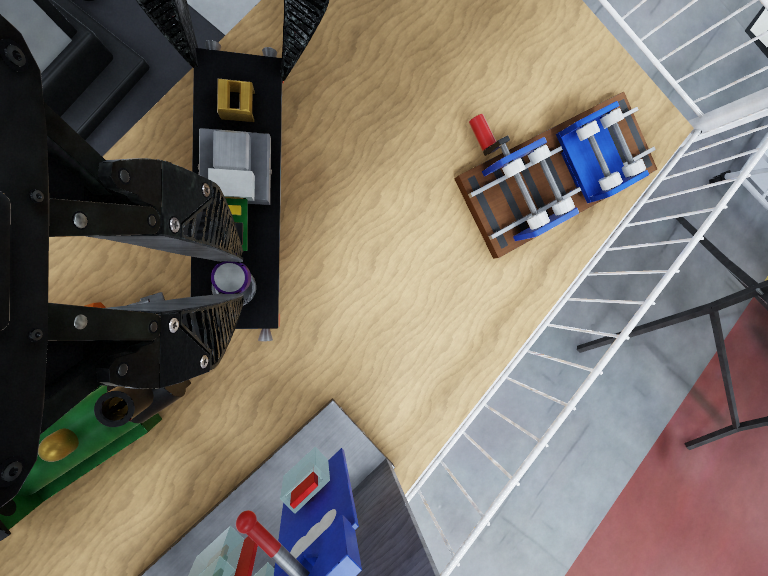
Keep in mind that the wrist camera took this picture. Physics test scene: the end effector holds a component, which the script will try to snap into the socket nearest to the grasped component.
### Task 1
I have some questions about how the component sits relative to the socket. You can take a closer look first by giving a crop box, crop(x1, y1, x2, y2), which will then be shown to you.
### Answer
crop(190, 210, 290, 310)
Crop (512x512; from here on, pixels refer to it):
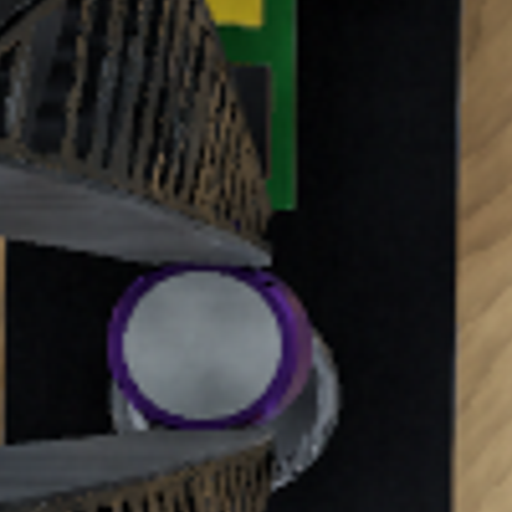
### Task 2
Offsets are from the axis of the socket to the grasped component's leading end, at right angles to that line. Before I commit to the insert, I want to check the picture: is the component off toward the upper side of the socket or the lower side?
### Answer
It's off toward the upper side in the picture.
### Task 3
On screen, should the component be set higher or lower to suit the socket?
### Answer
lower
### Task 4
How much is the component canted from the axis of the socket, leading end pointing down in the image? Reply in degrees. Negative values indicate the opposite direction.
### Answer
0
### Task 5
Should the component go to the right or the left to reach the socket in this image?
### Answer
The left
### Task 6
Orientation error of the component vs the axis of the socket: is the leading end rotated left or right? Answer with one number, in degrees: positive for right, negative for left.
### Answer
0
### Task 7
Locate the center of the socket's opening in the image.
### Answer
(221, 395)
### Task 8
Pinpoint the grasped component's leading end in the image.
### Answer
(222, 346)
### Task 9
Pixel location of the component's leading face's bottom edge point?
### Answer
(223, 433)
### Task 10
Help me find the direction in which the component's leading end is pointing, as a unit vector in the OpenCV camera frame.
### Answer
[-0.18, -0.01, 0.98]
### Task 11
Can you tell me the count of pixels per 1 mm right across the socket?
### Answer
9.7
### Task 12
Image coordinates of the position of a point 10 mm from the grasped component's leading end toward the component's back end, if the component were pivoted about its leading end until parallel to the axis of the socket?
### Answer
(202, 345)
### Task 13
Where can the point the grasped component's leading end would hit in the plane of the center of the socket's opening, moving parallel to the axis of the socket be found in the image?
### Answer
(243, 348)
